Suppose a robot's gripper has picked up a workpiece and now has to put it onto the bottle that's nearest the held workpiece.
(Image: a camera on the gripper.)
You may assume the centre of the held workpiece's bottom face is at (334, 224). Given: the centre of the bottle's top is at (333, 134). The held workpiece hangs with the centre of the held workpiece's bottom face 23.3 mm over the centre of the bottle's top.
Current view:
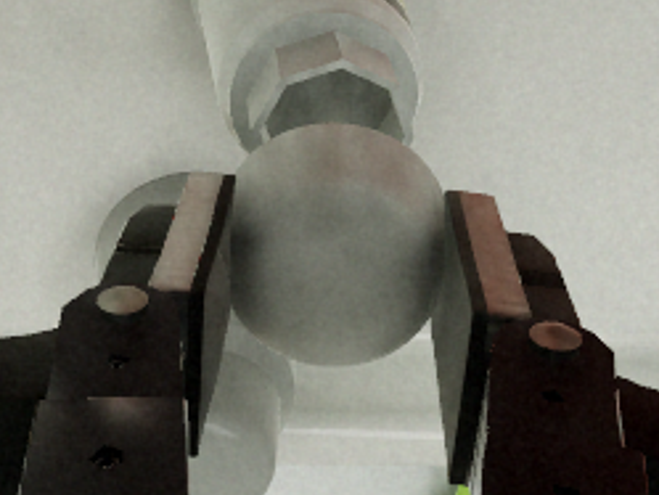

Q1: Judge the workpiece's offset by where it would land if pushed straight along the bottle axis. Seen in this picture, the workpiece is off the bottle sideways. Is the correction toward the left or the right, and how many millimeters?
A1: Toward the right, 3 mm
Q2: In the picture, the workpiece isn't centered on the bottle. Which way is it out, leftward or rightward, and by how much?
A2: Leftward, 3 mm
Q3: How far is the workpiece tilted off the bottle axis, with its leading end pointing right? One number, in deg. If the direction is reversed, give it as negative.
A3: +7.9
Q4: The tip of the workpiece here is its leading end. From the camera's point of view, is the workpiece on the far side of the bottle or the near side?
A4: The far side
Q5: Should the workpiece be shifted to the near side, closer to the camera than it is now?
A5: Yes
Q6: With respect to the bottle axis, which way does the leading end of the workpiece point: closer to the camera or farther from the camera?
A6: farther
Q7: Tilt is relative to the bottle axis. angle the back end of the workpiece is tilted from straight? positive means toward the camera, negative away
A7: +3.6°
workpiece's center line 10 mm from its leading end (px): (332, 264)
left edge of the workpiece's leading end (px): (224, 242)
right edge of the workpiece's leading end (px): (447, 206)
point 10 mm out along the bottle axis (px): (341, 166)
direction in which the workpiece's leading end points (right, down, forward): [0.05, -0.41, 0.91]
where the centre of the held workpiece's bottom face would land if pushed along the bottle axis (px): (316, 143)
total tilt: 8.7 deg
